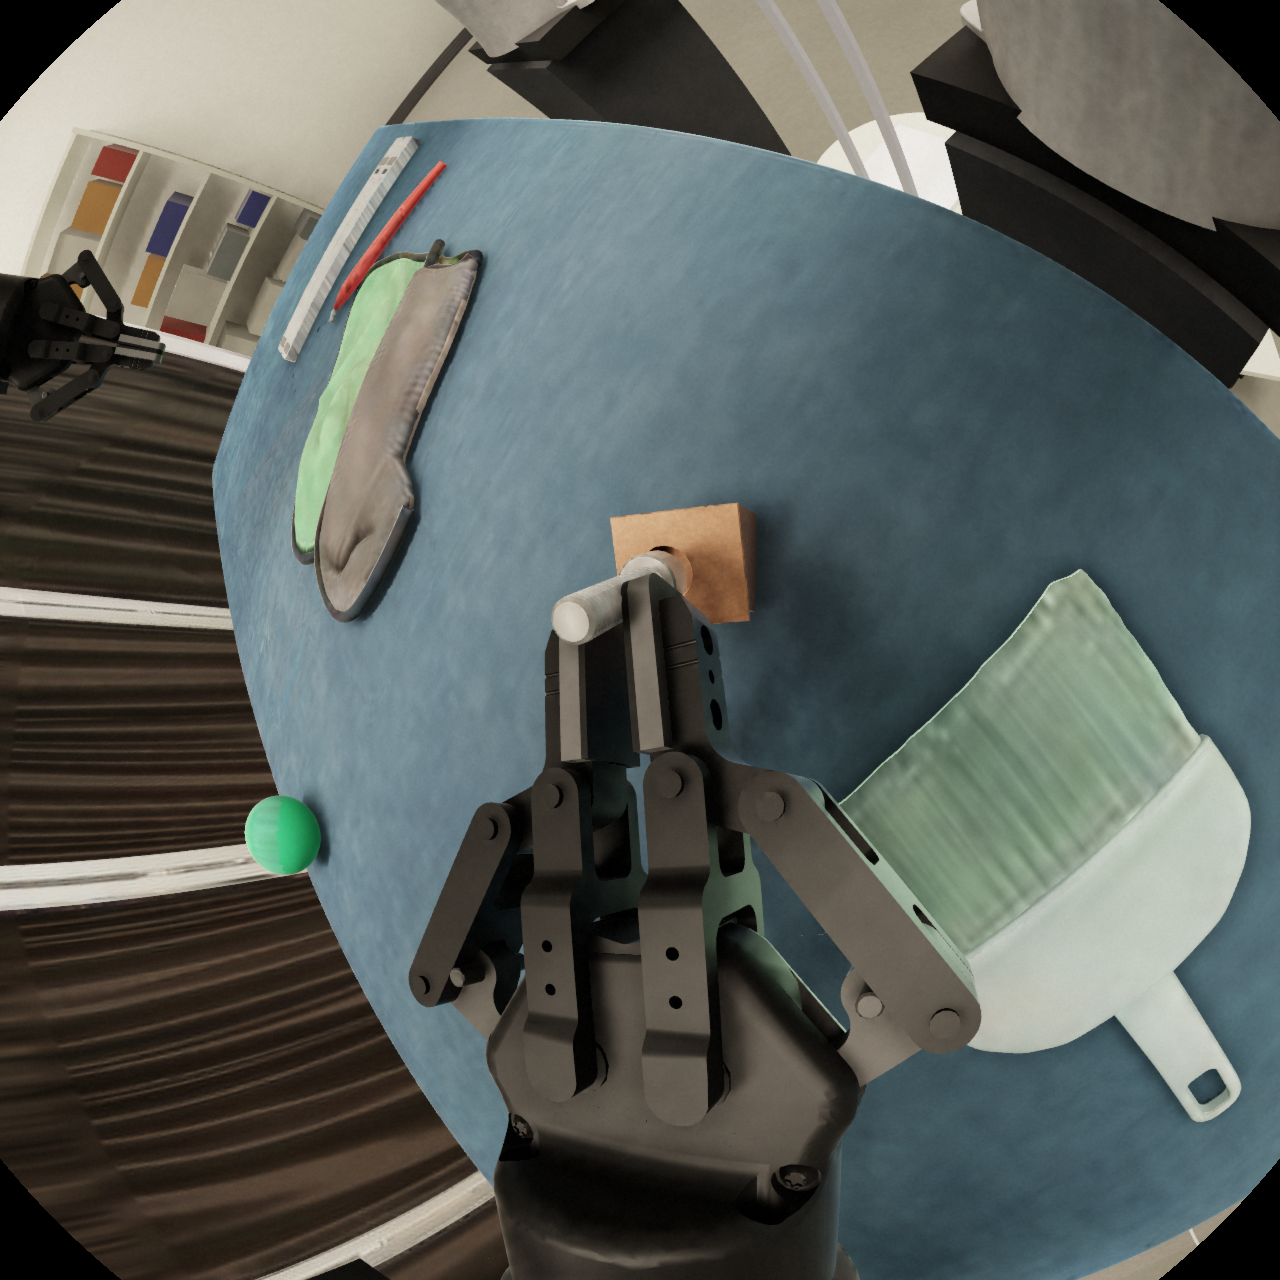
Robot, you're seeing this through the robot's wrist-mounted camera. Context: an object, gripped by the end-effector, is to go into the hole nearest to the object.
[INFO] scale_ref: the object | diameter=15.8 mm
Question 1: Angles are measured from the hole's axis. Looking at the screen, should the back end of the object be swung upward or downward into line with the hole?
upward
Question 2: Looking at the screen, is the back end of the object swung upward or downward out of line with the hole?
downward
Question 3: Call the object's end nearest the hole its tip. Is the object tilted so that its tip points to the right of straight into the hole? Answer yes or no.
yes
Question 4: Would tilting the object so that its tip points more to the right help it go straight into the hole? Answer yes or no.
no
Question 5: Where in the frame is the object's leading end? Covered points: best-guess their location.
[659, 579]
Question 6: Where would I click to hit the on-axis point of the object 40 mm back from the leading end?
[592, 611]
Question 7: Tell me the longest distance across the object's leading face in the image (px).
59 px
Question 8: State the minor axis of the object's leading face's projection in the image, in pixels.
55 px
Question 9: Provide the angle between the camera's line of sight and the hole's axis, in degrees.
9°
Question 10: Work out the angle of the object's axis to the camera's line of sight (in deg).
22°
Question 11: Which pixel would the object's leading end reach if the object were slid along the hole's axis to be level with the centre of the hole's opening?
[665, 573]
